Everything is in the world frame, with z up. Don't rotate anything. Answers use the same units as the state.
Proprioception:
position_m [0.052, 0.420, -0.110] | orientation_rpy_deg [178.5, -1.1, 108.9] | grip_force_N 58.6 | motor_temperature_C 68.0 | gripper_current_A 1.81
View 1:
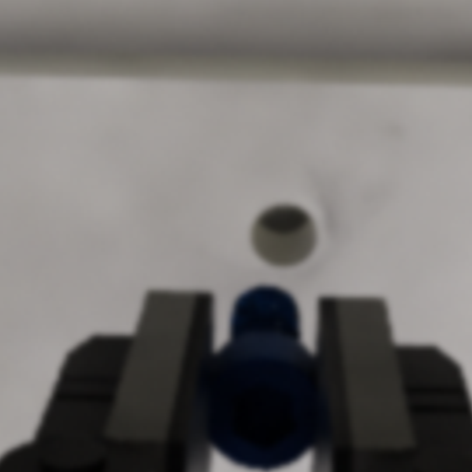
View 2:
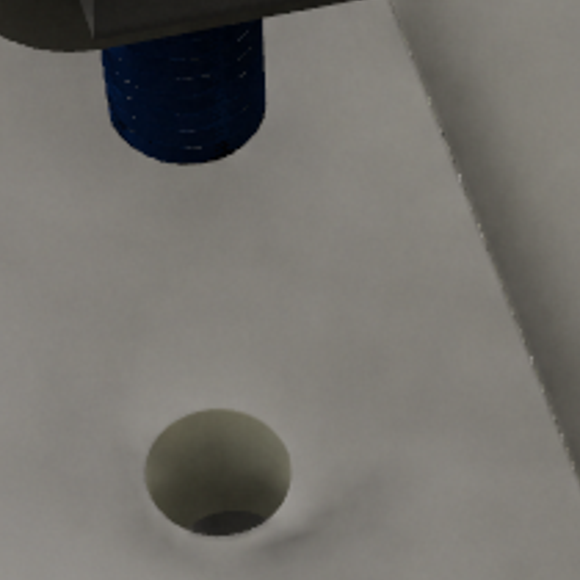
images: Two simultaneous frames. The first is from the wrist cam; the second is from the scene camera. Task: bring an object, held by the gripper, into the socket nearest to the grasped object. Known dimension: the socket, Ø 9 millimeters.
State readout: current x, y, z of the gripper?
[0.052, 0.420, -0.110]
